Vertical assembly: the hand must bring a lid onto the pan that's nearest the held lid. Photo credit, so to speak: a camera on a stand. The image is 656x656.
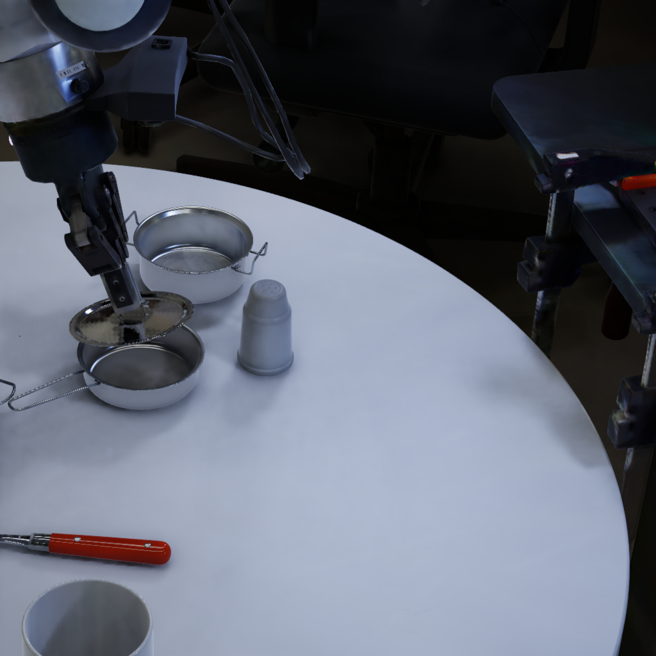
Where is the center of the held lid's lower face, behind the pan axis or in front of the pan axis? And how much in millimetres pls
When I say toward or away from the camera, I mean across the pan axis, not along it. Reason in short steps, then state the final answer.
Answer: Bottom at [133, 318], pan at [141, 351]
Gap along the axis ≈ 21.8 mm
Pushed straight on, it lands at [133, 340]
Its miss has a component of 10.2 px away from the viewer
Scale that way ≈ 0.77 px/mm
Offset = 10.2 / 0.77 = 13.2 mm
Answer: 13.2 mm behind

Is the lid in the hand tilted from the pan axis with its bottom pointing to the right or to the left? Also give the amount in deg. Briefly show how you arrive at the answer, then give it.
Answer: Bottom at [133, 318]
10 mm back along its center line: [130, 307]
If it were straight, that would be at [132, 308]
The difference has a component of 2.1 px to the left
At about 1.29 px/mm, that's 2.1 / 1.29 = 1.6 mm
Its upper end leans asin(1.6 / 10) = 9° that way, so its bottom points to the right
Answer: 9 deg right

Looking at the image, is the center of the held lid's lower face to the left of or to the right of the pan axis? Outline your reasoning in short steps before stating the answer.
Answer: Bottom at [133, 318], pan at [141, 351]
Gap along the axis ≈ 21.8 mm
Pushed straight on, it lands at [133, 340]
Its miss has a component of 7.6 px to the left
Scale that way ≈ 1.28 px/mm
Offset = 7.6 / 1.28 = 5.9 mm
Answer: Left

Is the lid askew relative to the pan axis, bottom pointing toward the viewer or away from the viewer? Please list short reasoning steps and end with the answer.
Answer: If it were straight, the lid would be seen about 54° from end-on
It's seen about 67° from end-on
Its upper end leans 67 - 54 = 13° away from the viewer, so its bottom points toward the viewer
Answer: Toward
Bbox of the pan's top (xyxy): [76, 313, 204, 390]
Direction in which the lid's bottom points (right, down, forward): [0.13, 0.90, 0.42]
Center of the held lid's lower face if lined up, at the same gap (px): [140, 328]
